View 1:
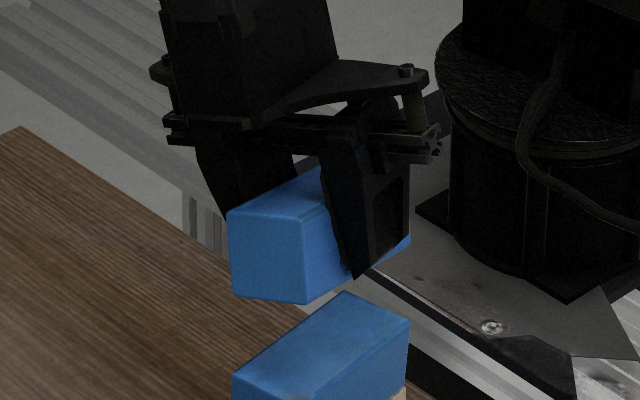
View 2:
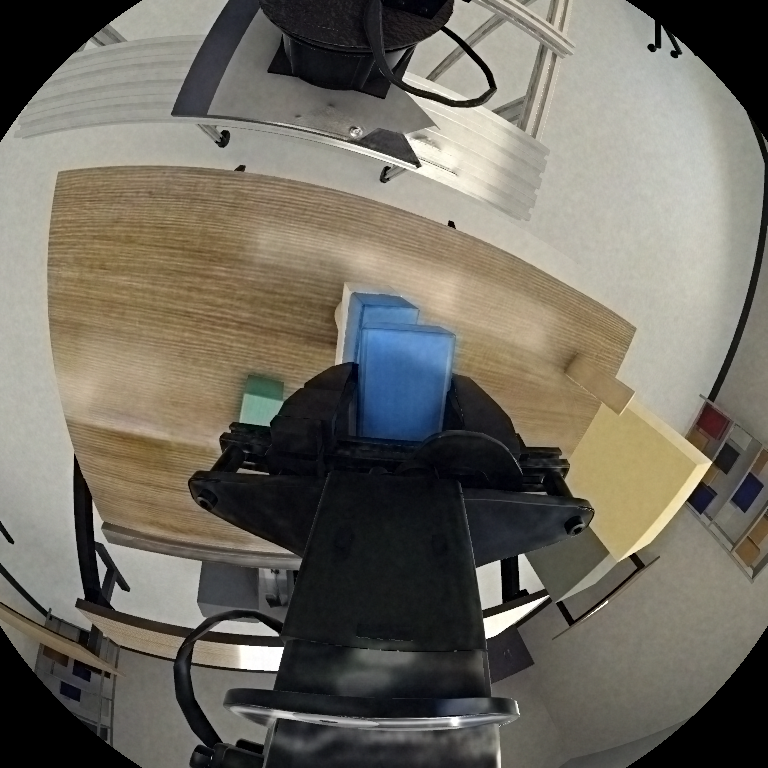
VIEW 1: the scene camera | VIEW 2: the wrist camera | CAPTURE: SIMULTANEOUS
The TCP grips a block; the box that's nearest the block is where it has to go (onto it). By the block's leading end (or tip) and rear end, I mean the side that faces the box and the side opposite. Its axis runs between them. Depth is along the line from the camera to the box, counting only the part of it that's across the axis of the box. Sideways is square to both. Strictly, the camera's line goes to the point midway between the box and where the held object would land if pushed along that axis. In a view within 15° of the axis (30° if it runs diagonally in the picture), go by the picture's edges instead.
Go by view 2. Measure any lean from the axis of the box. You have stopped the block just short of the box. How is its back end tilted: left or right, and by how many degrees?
Left, 8.3°
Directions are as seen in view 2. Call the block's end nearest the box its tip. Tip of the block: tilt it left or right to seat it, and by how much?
Left by 8.3°
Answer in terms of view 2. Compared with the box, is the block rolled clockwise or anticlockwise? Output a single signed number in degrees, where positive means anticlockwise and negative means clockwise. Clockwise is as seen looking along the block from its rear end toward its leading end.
4.9
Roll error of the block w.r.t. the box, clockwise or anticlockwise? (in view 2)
Anticlockwise
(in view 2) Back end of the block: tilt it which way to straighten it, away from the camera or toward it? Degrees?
Away from the camera, 18.2°
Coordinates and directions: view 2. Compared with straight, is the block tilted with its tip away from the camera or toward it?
It's tilted with its tip away from the camera.
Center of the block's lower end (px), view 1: (323, 271)
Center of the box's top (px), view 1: (322, 345)
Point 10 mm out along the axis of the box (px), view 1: (323, 322)
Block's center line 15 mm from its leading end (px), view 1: (318, 227)
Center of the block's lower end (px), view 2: (398, 395)
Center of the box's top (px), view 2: (381, 363)
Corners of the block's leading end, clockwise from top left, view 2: (366, 320), (441, 326), (425, 460), (360, 455)
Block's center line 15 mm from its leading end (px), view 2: (398, 408)
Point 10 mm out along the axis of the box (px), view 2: (386, 372)
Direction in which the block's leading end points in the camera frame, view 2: [0.04, -0.28, 0.96]
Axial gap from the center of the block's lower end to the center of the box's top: 0.031 m
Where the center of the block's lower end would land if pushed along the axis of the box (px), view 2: (381, 364)
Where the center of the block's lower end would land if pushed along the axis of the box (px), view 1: (321, 346)
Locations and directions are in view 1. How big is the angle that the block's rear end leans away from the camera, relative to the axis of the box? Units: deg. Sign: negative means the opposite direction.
18.6
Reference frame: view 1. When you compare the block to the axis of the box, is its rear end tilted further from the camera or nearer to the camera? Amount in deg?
18.6° further
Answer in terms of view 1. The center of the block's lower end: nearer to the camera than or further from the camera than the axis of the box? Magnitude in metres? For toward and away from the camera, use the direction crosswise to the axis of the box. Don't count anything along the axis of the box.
0.000 m
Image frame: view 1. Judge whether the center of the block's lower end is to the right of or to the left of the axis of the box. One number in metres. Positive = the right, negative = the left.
0.000
